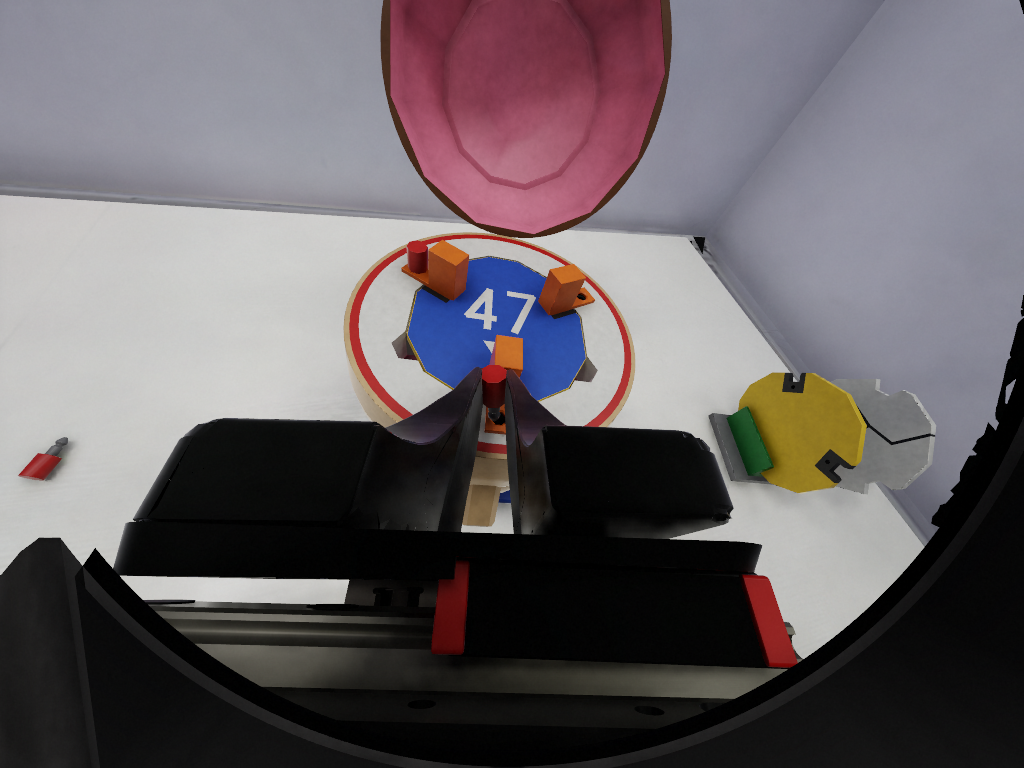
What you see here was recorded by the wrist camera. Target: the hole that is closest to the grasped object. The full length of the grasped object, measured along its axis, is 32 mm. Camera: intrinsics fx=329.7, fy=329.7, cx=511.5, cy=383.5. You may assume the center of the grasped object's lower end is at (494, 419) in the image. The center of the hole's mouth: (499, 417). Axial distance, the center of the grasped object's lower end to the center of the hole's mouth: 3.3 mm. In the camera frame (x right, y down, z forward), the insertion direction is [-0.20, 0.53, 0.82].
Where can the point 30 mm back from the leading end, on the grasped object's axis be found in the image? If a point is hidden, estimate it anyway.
(493, 375)

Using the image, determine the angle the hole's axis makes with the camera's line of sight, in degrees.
28.3°

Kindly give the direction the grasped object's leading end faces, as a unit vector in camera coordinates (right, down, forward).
[-0.03, 0.73, 0.68]

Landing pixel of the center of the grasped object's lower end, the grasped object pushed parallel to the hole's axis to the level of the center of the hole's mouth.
(493, 422)

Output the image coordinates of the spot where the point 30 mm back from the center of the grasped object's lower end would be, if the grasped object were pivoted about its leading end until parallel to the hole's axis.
(505, 389)

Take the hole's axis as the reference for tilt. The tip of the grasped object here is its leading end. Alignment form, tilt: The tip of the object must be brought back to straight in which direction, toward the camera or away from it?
The tip must be brought back 10.9° away from the camera.

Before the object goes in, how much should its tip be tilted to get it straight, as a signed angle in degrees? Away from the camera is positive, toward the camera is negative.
+10.9°

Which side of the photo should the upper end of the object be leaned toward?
The right.

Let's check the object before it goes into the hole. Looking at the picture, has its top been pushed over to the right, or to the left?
Left

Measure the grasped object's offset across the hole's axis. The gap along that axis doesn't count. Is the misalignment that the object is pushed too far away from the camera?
No

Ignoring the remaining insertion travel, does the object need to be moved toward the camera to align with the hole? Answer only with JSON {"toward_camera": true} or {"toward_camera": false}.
{"toward_camera": false}
